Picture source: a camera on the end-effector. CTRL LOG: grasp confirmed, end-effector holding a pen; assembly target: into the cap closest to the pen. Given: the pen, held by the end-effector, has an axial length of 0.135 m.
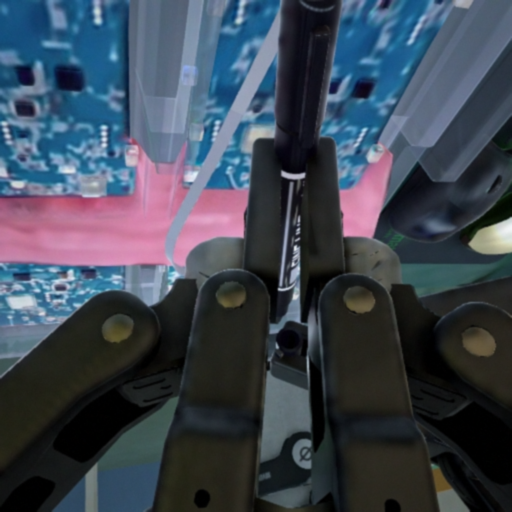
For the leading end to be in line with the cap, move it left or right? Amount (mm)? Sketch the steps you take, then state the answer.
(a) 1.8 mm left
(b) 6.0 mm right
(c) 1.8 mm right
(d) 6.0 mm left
Leading end at [276, 323], cap at [289, 339]
Gap along the axis ≈ 0.2 mm
Pushed straight in, it lands at [276, 323]
Its miss has a component of 14.7 px left
Scale that way ≈ 2.47 px/mm
Offset = 14.7 / 2.47 = 6.0 mm
Final answer: b

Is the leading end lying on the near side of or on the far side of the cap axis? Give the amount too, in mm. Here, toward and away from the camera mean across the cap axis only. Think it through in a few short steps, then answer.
Leading end at [276, 323], cap at [289, 339]
Gap along the axis ≈ 0.2 mm
Pushed straight in, it lands at [276, 323]
Its miss has a component of 14.1 px to the far side
Scale that way ≈ 2.32 px/mm
Offset = 14.1 / 2.32 = 6.1 mm
Final answer: 6.1 mm to the far side

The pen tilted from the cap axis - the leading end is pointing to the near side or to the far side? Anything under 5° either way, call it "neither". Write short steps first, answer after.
If it were straight, the pen would be seen about 22° from end-on
It's seen about 23° from end-on
Its rear end leans 23 - 22 = 1° to the far side, so its leading end points to the near side
Final answer: neither

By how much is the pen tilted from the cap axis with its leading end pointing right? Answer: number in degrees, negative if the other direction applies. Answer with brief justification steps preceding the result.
Leading end at [276, 323]
50 mm back along its center line: [283, 262]
If it were straight, that would be at [281, 262]
The difference has a component of 1.9 px right
At about 3.18 px/mm, that's 1.9 / 3.18 = 0.6 mm
Its rear end leans asin(0.6 / 50) = 1° that way, so its leading end points left
Final answer: -1
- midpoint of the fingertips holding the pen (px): [291, 165]
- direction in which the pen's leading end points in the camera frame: [0.00, 0.51, 0.86]
